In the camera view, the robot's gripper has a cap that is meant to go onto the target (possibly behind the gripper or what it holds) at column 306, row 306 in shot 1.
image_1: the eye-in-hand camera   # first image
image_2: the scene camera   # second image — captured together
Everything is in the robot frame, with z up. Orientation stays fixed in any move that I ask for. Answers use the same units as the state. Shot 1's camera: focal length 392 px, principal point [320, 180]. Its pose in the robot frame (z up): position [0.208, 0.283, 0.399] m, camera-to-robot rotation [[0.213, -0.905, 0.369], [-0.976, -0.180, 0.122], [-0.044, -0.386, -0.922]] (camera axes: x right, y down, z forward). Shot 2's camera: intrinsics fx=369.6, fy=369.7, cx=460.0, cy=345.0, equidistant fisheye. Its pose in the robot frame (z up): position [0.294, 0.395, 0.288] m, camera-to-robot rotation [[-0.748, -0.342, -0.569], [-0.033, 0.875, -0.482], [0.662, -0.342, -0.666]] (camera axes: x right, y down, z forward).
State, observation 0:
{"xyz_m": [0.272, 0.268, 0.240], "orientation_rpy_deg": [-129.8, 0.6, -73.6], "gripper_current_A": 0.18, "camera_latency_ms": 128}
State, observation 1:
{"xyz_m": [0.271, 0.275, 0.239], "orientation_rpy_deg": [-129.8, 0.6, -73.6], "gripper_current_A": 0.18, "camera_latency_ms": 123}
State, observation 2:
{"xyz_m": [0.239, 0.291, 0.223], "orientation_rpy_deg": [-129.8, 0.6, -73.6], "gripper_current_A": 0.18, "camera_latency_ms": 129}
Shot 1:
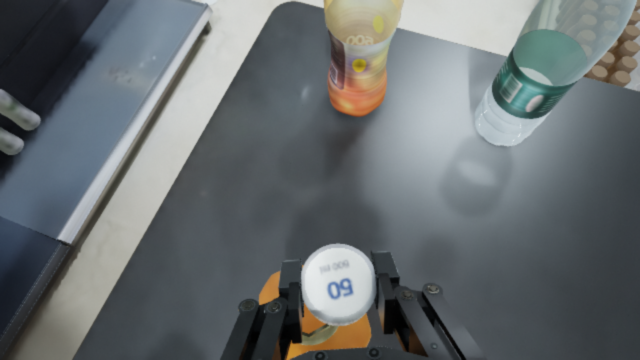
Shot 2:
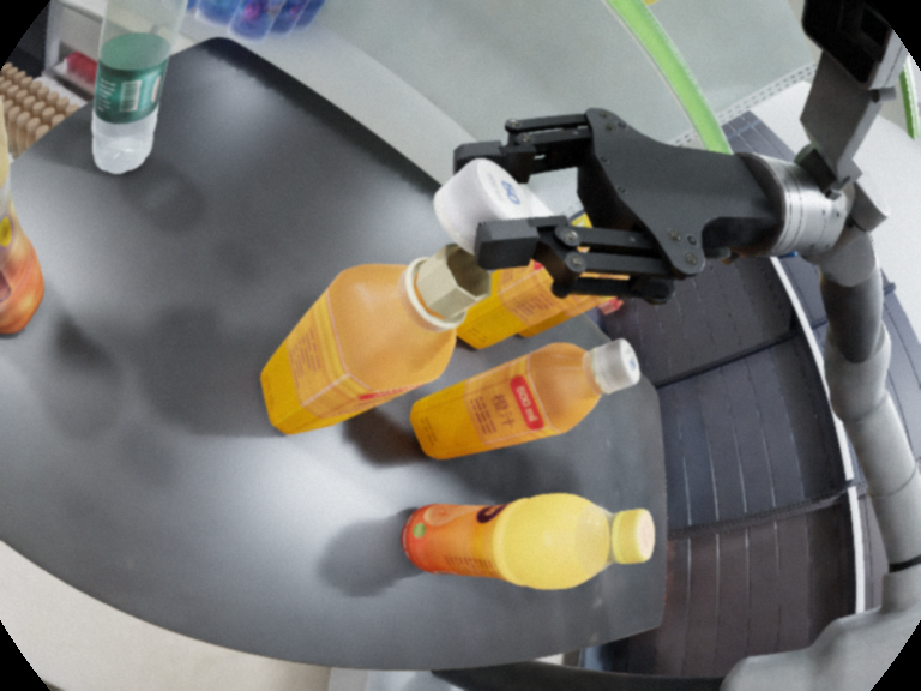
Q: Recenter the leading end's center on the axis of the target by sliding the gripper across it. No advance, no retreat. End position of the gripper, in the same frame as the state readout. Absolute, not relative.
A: [0.229, 0.304, 0.223]
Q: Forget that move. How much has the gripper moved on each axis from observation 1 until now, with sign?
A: [-0.032, 0.016, -0.016]
